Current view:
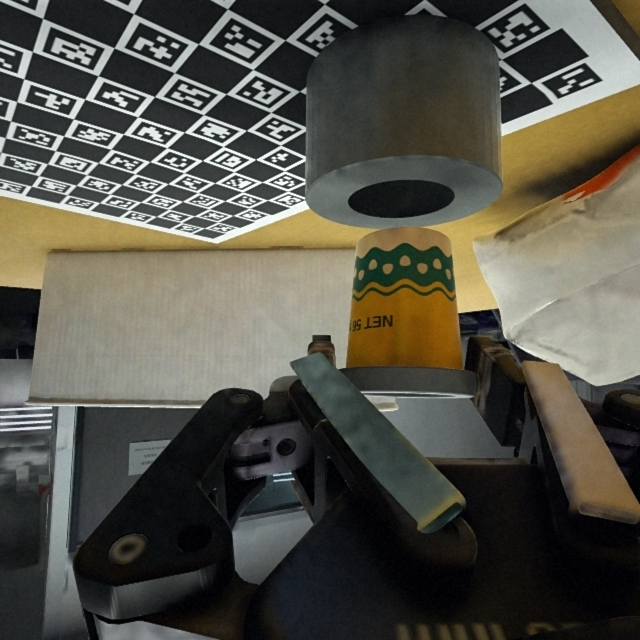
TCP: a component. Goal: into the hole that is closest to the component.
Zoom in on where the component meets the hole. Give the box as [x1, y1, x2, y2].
[190, 120, 520, 450]
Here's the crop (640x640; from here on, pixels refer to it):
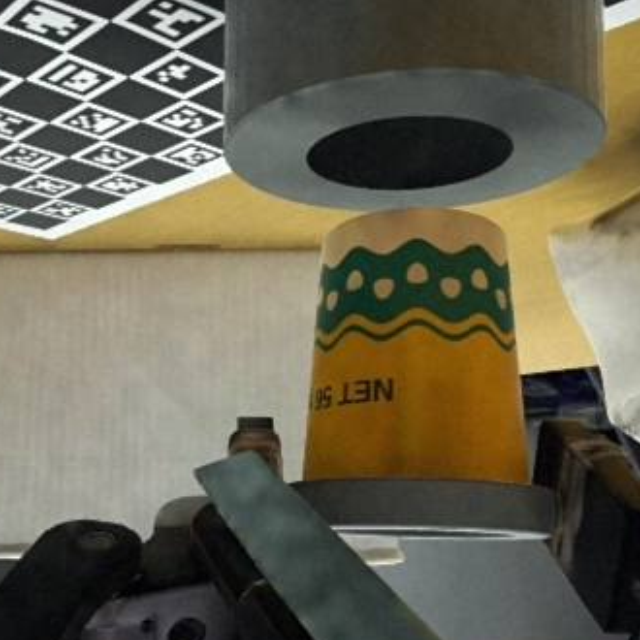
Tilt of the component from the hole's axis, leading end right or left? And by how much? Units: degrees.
0°
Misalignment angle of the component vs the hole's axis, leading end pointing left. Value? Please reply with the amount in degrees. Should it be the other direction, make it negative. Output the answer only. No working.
0
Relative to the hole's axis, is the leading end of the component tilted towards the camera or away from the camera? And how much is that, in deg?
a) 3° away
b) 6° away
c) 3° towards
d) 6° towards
b
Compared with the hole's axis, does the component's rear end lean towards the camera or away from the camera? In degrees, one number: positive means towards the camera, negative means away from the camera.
+6
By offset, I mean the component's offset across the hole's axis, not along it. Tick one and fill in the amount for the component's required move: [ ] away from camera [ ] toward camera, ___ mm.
Toward camera, 6.0 mm
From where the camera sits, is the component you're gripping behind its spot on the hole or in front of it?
Behind
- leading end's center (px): (412, 242)
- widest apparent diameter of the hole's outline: 208 px
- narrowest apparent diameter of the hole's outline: 73 px
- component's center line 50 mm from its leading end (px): (413, 498)
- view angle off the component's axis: 69°
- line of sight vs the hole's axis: 70°
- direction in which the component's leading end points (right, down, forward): [0.03, -0.98, 0.20]
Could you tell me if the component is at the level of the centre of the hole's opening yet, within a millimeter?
no
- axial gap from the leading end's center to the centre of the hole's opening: 15.0 mm
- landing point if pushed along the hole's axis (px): (411, 167)
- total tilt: 6°
